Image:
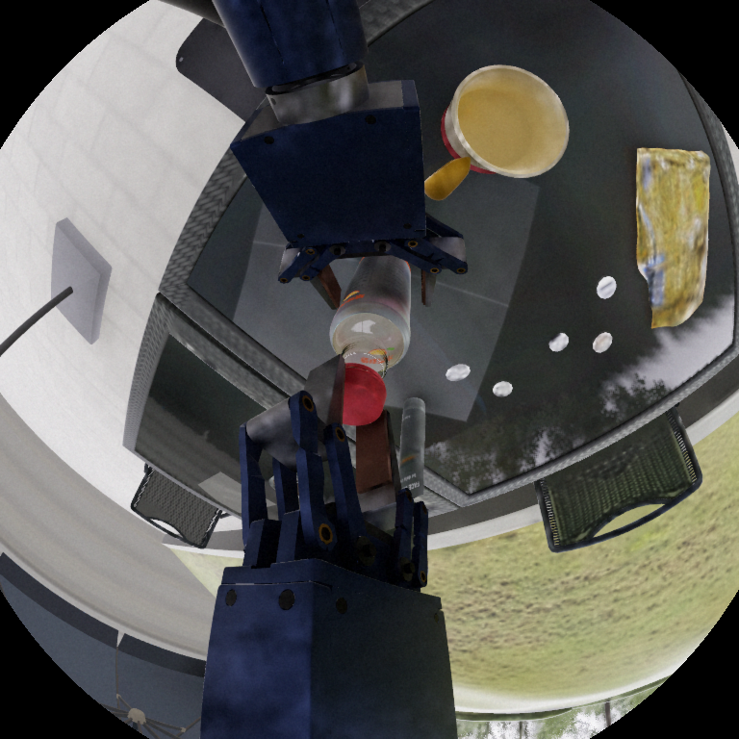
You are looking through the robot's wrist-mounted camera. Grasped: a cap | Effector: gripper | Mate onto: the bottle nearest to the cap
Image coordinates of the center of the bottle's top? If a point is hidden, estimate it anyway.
[362, 370]
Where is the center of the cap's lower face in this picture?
[355, 385]
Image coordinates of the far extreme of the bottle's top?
[358, 387]
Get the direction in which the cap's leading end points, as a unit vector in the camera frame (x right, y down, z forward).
[0.12, -0.65, 0.75]
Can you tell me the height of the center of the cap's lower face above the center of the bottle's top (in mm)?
11.5 mm
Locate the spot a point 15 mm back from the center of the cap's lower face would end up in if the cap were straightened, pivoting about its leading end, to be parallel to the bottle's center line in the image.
[350, 402]
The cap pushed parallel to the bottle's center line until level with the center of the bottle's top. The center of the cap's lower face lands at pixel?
[357, 372]
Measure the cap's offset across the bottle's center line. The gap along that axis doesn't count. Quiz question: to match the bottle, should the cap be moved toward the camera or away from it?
Toward it
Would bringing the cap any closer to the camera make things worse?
No
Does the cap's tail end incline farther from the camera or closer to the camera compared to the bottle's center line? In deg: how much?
farther, 1°
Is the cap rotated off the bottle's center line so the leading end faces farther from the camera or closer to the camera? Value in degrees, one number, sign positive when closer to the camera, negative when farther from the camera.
1
